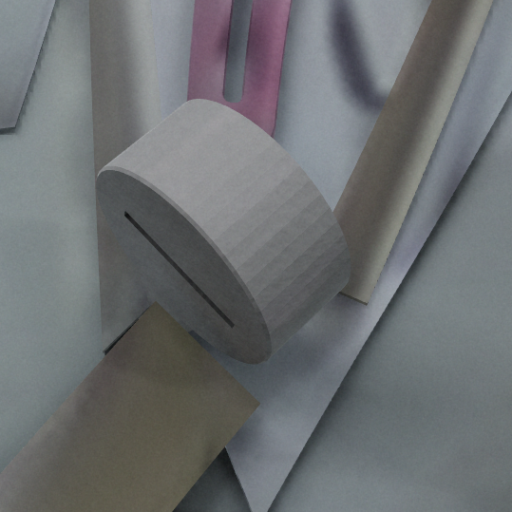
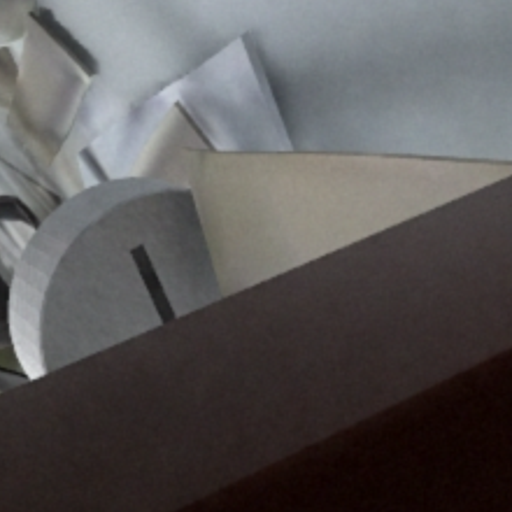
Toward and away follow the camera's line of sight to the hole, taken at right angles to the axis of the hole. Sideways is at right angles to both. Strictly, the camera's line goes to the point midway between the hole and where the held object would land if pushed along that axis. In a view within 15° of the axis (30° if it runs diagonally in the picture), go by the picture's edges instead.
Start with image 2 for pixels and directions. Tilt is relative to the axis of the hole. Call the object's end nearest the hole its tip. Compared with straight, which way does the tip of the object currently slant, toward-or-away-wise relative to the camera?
Away from the camera
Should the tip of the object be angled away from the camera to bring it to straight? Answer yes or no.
no
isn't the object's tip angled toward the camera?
no
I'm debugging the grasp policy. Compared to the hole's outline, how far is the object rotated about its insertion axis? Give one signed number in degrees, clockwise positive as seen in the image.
9°
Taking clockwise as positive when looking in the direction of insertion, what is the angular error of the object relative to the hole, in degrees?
9°
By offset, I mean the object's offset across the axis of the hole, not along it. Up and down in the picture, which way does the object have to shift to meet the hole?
Down
